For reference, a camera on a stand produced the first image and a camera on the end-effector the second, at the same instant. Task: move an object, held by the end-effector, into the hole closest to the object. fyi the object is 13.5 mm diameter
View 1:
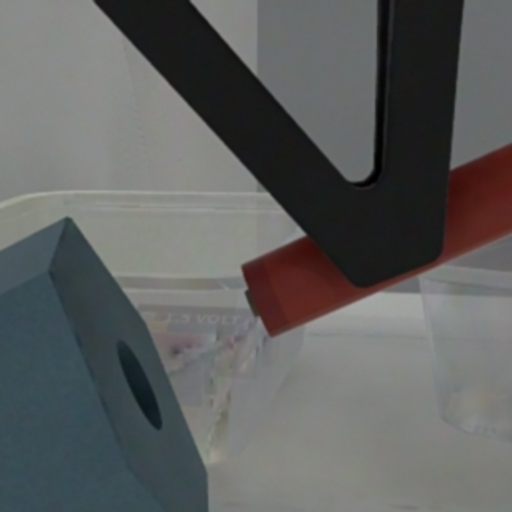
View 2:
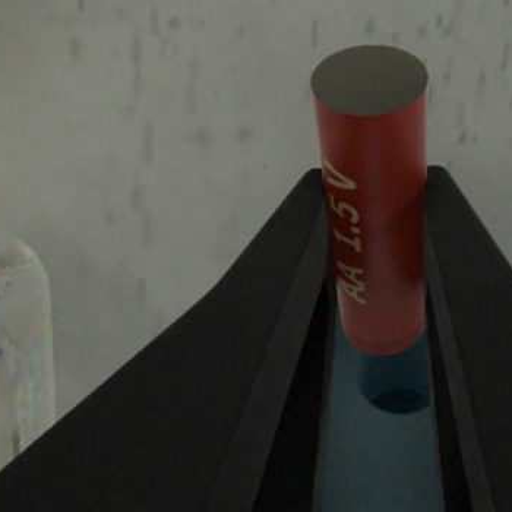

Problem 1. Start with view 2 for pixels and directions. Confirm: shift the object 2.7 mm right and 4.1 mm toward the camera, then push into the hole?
No. That move goes the wrong way. Move the object 2.7 mm right and 4.1 mm away from the camera. Then slide it straight in.

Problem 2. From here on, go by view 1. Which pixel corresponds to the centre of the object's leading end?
[250, 304]

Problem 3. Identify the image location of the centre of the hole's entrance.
[139, 384]

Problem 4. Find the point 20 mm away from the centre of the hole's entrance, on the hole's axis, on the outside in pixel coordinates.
[244, 336]

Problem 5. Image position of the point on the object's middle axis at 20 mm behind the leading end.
[361, 255]

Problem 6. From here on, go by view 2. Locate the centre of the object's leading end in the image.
[383, 322]

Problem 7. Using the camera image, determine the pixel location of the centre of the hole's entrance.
[400, 370]

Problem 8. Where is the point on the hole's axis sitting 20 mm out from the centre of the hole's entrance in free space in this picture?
[399, 310]

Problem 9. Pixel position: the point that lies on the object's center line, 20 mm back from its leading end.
[379, 243]

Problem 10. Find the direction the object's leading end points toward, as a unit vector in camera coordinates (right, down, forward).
[0.04, 0.73, 0.69]

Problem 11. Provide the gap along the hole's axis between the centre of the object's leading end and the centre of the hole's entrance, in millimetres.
22.8

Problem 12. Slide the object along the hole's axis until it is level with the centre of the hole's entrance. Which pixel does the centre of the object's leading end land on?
[386, 390]

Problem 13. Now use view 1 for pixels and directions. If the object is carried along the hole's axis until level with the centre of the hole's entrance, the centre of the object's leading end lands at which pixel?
[131, 360]

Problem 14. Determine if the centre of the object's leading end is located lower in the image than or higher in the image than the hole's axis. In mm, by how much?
4.5 mm higher
